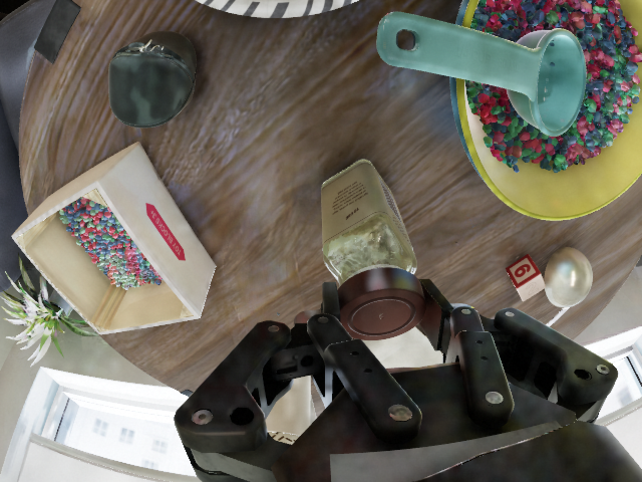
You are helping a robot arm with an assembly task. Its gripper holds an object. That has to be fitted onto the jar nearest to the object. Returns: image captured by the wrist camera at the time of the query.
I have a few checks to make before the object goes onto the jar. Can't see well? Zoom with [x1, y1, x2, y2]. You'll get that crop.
[280, 220, 440, 380]
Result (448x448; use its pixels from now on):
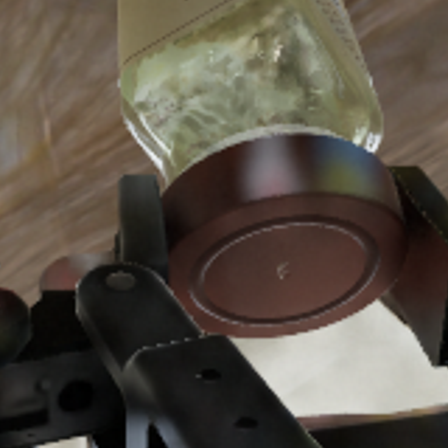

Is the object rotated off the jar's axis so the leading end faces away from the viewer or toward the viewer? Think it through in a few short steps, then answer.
Leading end at [274, 217]
10 mm back along its center line: [282, 263]
If it were straight, that would be at [282, 260]
The difference has a component of 2.9 px away from the viewer
At about 3.54 px/mm, that's 2.9 / 3.54 = 0.8 mm
Its rear end leans asin(0.8 / 10) = 5° that way, so its leading end points toward the viewer
Answer: toward

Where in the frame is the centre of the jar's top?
[272, 202]

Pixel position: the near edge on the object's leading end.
[259, 136]

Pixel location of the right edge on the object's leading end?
[397, 192]

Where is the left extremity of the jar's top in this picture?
[169, 222]

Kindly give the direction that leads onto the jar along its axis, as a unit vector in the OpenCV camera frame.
[-0.02, -0.62, 0.78]

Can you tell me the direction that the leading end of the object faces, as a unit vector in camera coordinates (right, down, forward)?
[-0.03, -0.68, 0.73]

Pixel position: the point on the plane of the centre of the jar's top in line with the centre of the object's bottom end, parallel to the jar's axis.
[272, 202]

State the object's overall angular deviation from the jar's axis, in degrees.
5 degrees
